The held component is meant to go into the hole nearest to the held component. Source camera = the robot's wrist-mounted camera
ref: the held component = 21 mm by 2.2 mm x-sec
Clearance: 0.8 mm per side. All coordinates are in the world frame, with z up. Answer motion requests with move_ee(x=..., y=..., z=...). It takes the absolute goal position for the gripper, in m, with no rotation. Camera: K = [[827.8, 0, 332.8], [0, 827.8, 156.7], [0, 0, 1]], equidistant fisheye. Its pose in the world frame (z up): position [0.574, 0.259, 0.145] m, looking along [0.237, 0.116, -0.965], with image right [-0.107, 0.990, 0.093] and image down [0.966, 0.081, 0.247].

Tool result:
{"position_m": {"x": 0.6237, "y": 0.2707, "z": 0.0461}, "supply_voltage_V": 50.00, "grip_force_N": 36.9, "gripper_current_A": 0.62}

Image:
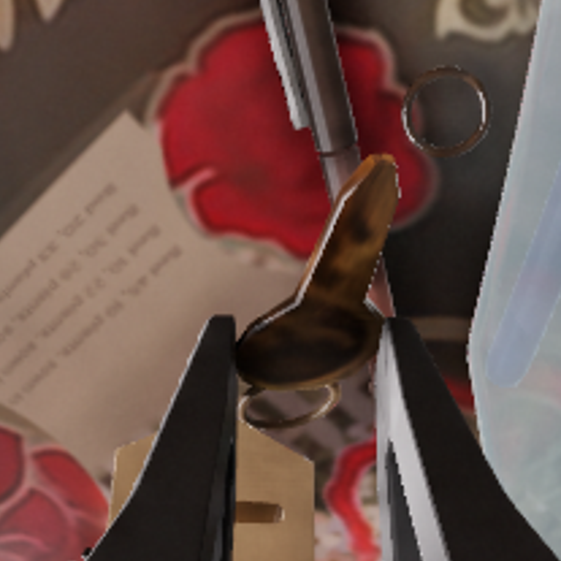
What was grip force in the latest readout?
36.9 N

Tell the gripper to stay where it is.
move_ee(x=0.6237, y=0.2707, z=0.0461)

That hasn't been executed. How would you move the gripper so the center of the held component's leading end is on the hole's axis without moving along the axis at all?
move_ee(x=0.6290, y=0.2614, z=0.0543)
